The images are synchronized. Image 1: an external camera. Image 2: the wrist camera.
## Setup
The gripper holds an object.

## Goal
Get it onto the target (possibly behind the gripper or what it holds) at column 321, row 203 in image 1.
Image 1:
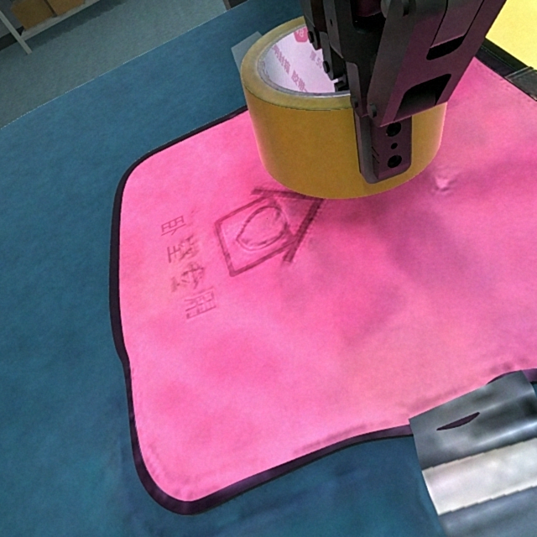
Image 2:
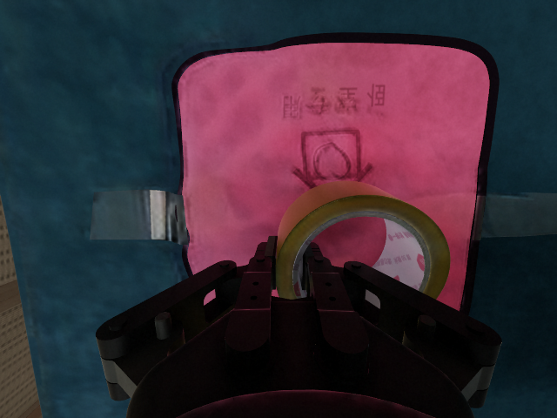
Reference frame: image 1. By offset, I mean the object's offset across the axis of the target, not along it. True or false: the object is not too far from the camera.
False
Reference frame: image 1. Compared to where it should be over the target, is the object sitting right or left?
right
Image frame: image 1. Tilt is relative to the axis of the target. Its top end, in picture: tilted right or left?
right
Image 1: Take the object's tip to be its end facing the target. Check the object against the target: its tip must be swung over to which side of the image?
Right
